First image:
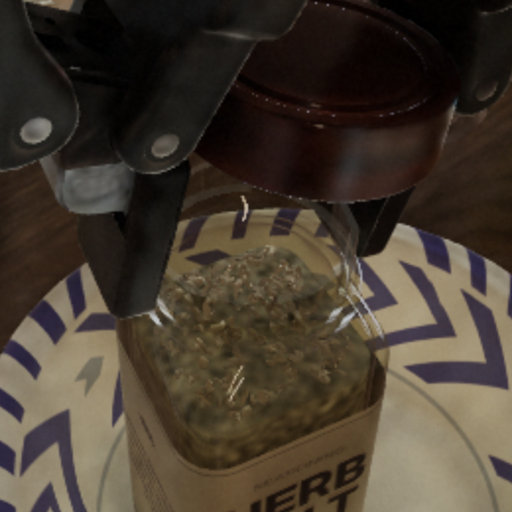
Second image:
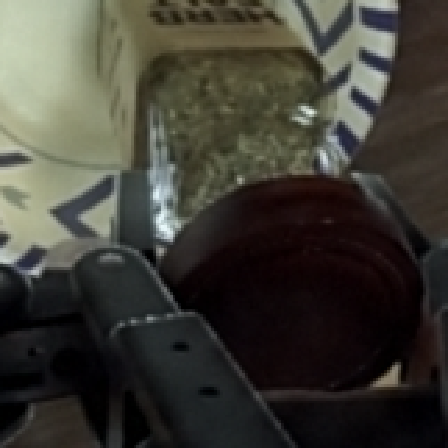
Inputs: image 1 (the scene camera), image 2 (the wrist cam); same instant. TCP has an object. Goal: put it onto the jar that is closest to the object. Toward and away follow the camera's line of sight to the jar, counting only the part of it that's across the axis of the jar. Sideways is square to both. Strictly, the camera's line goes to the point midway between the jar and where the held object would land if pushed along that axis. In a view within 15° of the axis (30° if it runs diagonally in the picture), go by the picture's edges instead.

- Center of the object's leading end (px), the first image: x=303, y=118
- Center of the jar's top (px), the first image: x=250, y=224
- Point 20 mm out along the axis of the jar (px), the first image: x=254, y=133
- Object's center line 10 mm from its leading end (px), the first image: x=315, y=61
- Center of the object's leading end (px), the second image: x=283, y=280
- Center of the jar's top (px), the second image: x=269, y=218
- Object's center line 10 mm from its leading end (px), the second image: x=293, y=320
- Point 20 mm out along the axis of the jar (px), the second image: x=303, y=282
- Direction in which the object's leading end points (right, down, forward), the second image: [-0.02, -0.42, 0.91]
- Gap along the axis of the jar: 2.43 cm
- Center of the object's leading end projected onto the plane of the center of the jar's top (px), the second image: x=243, y=200
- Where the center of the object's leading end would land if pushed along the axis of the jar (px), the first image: x=294, y=231
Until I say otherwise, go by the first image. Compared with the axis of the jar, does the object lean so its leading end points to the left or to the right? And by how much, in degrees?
Left, 7°
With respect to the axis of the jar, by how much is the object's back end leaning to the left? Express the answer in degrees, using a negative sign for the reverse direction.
-7
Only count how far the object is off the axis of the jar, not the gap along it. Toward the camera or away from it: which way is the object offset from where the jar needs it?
Toward
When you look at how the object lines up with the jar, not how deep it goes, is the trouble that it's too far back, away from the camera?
No
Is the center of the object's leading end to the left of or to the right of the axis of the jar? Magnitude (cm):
Right, 0.76 cm
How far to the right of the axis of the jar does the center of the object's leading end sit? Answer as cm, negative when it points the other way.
0.76
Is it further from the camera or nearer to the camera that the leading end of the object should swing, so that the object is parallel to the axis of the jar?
Further
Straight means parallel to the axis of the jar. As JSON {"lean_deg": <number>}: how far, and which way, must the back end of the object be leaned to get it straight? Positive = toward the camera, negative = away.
{"lean_deg": 5}
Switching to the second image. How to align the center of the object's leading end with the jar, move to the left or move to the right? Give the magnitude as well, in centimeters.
Right, 0.29 cm
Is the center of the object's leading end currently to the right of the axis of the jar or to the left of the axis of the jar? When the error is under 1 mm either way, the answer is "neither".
Left
